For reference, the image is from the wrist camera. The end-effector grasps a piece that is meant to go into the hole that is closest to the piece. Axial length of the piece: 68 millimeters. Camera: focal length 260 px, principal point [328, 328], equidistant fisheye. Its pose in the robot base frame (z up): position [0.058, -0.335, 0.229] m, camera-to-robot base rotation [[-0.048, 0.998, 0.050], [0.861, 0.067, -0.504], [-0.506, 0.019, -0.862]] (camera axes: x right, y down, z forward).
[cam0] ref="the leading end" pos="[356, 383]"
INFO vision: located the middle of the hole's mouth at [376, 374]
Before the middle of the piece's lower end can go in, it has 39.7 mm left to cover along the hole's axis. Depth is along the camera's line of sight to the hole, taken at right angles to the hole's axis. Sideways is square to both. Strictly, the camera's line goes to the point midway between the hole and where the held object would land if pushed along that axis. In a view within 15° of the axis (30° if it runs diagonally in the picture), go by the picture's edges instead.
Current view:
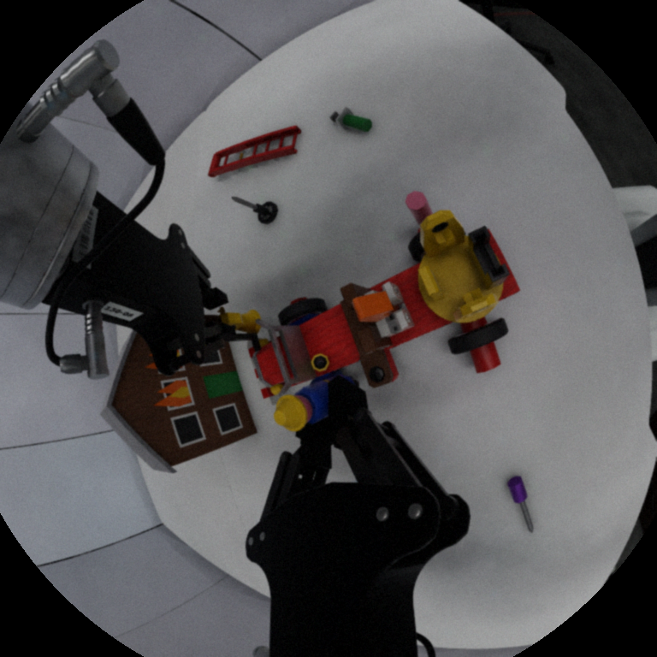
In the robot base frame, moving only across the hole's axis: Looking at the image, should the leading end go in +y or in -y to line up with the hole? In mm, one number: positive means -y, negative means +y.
1
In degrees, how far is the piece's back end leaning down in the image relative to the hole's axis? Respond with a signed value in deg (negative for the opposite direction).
-1
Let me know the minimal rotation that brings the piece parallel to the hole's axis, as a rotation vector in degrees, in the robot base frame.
[-1, 0, 0]
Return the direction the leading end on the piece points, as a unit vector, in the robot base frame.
[0.00, 0.01, -1.00]
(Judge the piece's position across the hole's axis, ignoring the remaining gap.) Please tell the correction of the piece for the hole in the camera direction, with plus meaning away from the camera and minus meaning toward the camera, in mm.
+2 mm
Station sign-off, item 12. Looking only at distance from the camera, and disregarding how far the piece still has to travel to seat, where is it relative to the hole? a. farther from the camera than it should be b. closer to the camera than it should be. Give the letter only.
b
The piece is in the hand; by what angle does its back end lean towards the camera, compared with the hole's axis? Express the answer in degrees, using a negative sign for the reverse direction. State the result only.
0
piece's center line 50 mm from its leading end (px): [306, 406]
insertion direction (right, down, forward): [0.51, -0.02, 0.86]
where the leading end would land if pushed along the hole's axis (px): [378, 372]
